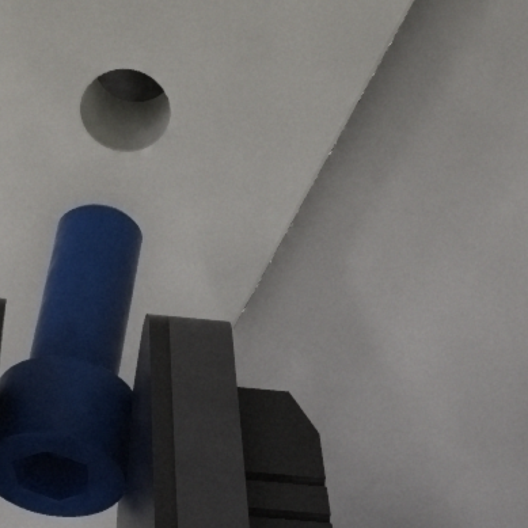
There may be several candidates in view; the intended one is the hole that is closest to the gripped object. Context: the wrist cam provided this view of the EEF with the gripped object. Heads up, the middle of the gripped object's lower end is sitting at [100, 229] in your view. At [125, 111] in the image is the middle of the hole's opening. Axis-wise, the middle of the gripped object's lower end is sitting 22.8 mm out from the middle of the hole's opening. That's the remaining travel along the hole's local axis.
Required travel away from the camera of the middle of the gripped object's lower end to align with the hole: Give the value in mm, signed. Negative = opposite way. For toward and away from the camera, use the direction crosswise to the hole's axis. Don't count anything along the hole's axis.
-2

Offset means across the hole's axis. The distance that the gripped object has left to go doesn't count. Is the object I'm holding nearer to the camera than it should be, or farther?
It's farther than it should be.

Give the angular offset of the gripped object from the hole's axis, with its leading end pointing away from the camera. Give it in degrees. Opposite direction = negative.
-22

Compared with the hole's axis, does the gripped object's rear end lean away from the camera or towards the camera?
Away

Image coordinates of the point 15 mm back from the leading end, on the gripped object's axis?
[74, 362]

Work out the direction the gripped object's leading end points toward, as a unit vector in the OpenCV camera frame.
[0.13, -0.72, 0.69]

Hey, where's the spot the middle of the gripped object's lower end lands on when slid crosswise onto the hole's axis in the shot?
[103, 213]

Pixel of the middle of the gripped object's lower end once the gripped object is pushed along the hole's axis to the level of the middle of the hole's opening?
[122, 126]
